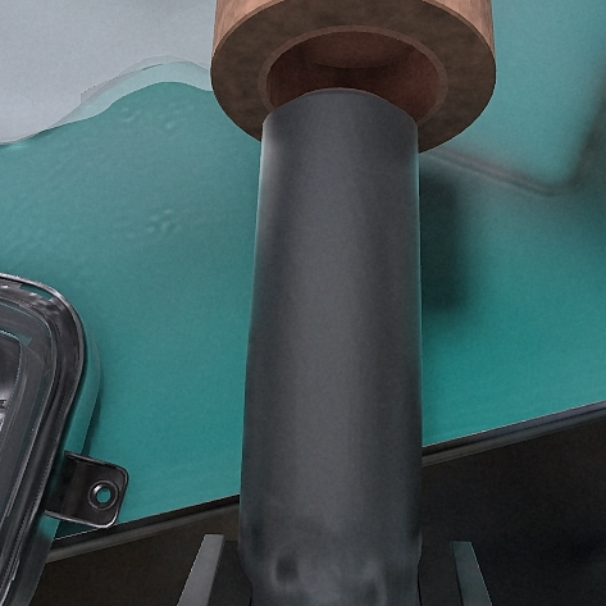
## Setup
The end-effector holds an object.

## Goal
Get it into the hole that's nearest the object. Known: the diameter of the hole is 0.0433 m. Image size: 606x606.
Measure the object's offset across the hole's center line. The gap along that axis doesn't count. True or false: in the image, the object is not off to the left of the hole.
False

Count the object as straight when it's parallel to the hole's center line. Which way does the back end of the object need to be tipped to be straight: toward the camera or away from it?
The back end needs to be tipped toward the camera.

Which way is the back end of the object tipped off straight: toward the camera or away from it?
The back end is tipped away from the camera.
